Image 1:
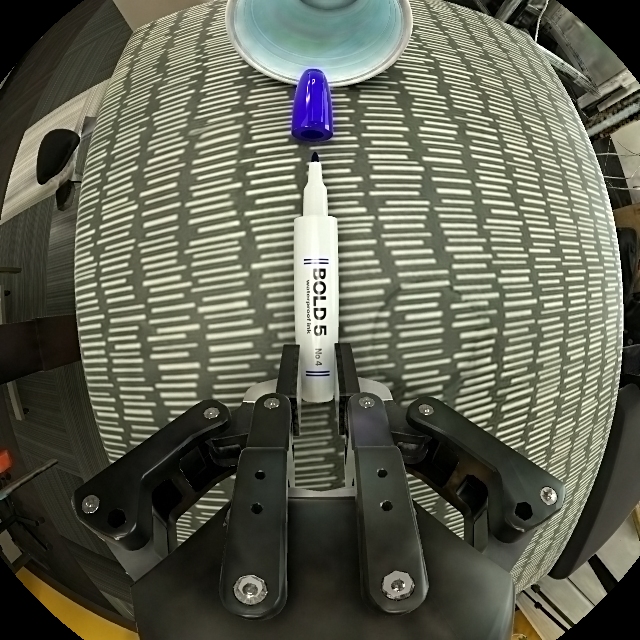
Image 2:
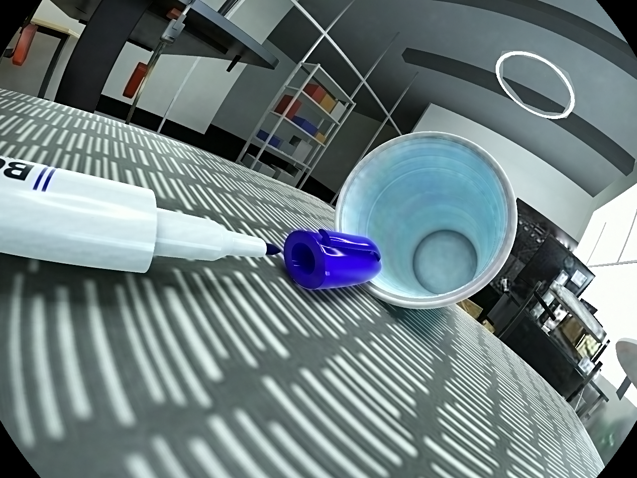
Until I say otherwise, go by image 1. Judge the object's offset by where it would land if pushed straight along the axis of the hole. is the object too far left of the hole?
no
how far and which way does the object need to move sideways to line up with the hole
1.5 mm left
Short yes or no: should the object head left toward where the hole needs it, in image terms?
Yes
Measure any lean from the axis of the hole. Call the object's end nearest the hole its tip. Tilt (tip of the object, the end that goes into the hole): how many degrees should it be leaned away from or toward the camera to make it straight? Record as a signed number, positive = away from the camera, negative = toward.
-2°
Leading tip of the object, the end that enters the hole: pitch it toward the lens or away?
Toward the lens
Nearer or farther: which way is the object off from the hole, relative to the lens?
Nearer
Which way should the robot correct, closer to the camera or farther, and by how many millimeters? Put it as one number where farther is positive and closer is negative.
+3.1 mm
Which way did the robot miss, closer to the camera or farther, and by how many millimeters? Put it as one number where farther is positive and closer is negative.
-3.1 mm
